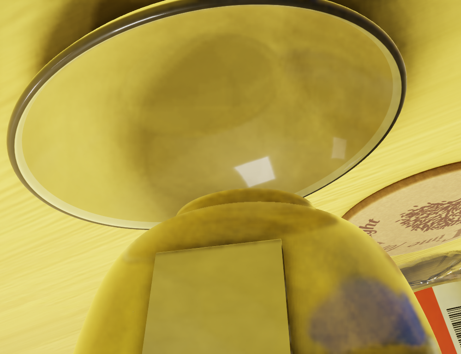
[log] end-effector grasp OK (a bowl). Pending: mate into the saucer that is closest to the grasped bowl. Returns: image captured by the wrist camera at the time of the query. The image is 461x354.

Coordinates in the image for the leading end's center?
[246, 219]
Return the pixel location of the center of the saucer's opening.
[216, 146]
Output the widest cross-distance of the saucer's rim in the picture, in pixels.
385 px
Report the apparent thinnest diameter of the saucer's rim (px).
209 px
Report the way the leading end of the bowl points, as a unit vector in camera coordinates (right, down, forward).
[-0.04, -0.88, 0.47]
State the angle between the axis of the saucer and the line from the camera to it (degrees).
59 degrees
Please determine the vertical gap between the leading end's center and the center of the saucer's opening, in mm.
19.1 mm
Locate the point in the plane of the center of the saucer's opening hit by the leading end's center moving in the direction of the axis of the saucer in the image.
[230, 151]
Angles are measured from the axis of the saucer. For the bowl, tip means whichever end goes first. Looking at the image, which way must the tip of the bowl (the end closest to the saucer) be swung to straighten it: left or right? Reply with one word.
left
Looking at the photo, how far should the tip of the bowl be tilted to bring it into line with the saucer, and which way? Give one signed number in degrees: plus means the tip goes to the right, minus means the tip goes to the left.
-9°
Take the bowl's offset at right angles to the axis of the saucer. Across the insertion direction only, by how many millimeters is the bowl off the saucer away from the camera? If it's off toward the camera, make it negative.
+3.6 mm
